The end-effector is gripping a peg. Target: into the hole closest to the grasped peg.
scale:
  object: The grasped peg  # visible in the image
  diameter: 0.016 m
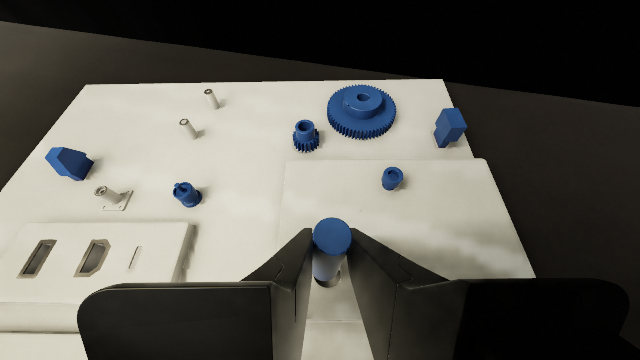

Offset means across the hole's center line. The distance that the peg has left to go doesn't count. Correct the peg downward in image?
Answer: Yes

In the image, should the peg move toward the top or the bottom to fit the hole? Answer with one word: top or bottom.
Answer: bottom

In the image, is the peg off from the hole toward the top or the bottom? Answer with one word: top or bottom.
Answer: top

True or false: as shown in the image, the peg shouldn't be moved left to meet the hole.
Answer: True

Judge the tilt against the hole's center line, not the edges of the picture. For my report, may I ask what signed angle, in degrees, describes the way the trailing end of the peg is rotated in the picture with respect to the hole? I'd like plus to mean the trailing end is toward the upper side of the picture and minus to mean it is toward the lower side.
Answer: +3°

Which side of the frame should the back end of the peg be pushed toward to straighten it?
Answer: Left
